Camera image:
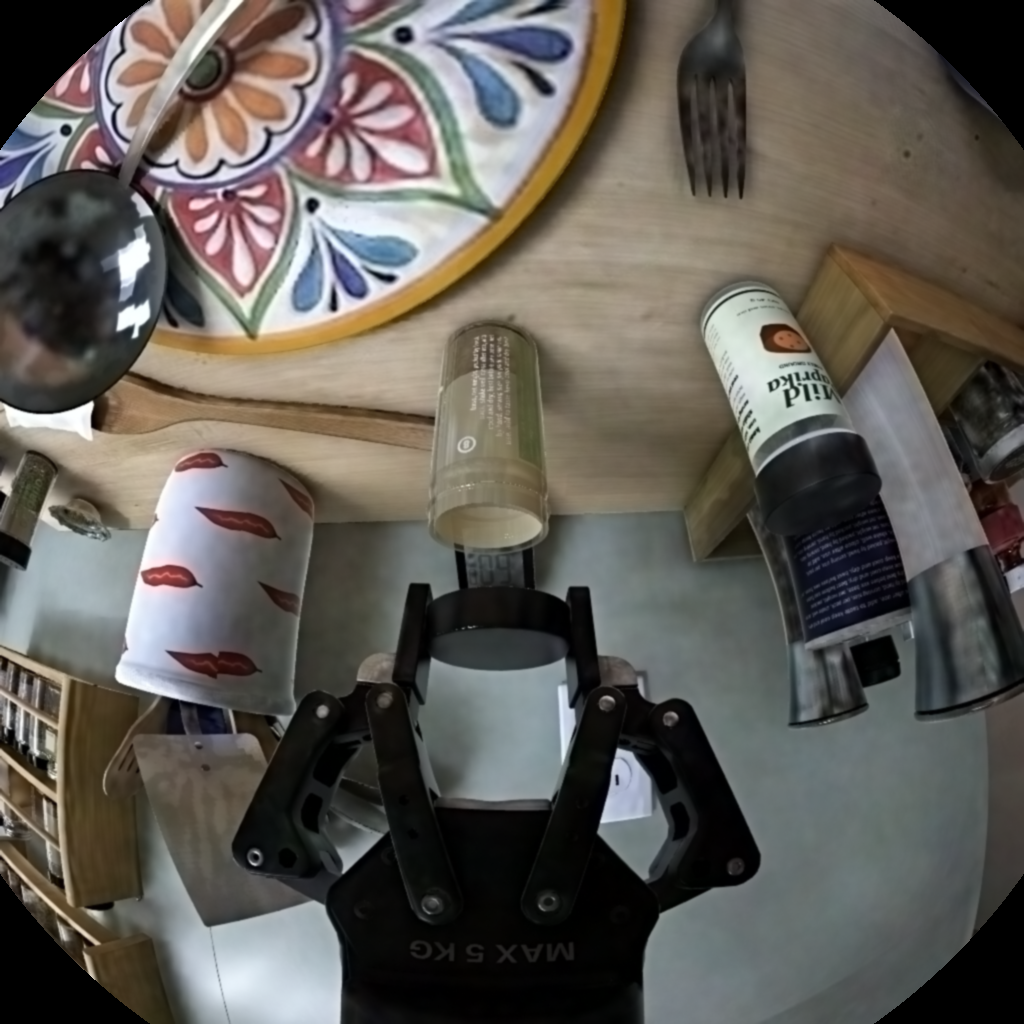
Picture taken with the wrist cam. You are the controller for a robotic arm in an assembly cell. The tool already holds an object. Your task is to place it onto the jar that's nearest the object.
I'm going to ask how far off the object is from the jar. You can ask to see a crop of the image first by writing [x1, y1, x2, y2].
[380, 430, 650, 700]
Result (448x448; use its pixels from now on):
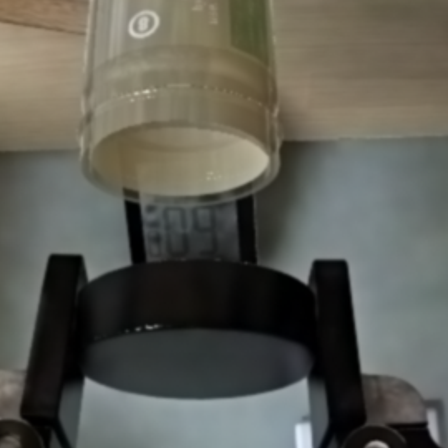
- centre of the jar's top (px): (179, 170)
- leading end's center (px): (196, 310)
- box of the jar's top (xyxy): [80, 123, 280, 206]
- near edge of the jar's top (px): (178, 122)
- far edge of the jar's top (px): (180, 207)
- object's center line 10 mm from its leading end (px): (196, 355)
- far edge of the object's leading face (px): (195, 349)
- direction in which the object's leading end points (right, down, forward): [-0.01, -0.81, 0.58]
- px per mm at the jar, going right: 4.4
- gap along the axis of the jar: 32.9 mm
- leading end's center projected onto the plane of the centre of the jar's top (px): (194, 167)
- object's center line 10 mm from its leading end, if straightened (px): (196, 357)
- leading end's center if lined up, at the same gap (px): (179, 312)

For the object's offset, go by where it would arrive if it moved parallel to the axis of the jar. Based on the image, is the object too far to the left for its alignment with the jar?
No

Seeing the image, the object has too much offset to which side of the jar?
The right

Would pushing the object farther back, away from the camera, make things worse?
No

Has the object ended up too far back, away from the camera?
No

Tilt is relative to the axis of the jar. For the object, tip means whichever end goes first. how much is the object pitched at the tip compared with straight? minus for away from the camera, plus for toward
-9°

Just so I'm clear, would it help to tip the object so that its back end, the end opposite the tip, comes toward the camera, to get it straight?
No
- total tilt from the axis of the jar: 9°
